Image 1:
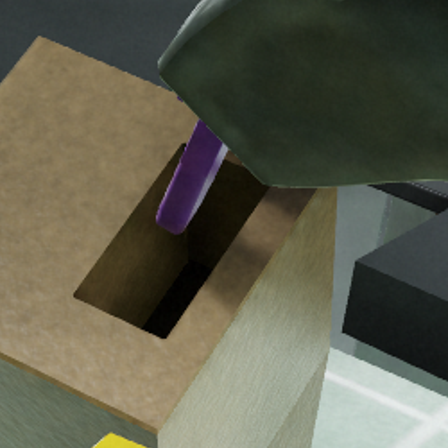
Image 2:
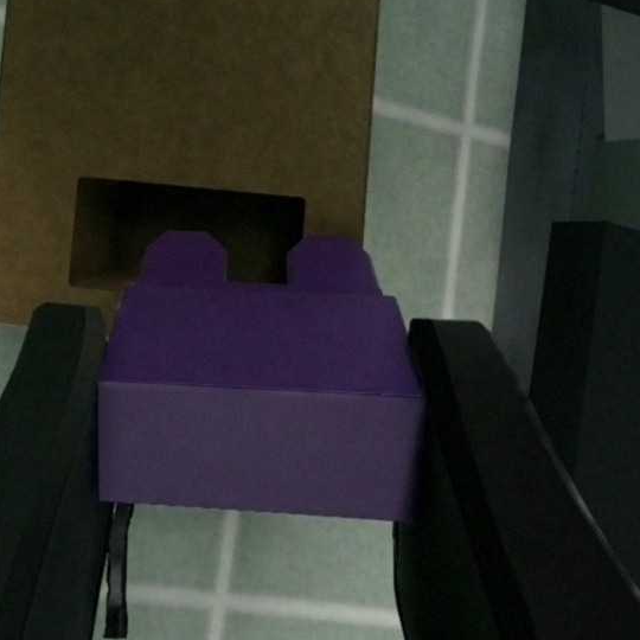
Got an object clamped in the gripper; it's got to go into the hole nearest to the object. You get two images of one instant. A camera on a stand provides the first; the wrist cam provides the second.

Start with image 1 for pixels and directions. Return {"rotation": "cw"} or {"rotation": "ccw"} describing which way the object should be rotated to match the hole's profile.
{"rotation": "cw"}
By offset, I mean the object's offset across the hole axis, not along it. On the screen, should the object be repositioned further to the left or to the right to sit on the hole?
It should be repositioned further to the left.
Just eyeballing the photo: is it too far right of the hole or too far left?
It's too far right.
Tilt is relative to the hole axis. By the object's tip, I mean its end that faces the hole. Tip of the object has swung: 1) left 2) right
1
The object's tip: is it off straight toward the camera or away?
Away, by 4°.
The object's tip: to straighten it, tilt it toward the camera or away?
Toward, by 4°.
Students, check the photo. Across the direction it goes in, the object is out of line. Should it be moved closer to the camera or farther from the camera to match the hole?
Closer
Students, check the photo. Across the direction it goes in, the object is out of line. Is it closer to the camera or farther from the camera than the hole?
Farther
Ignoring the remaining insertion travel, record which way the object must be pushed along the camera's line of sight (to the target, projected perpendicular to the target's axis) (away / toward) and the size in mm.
Toward, 8.2 mm
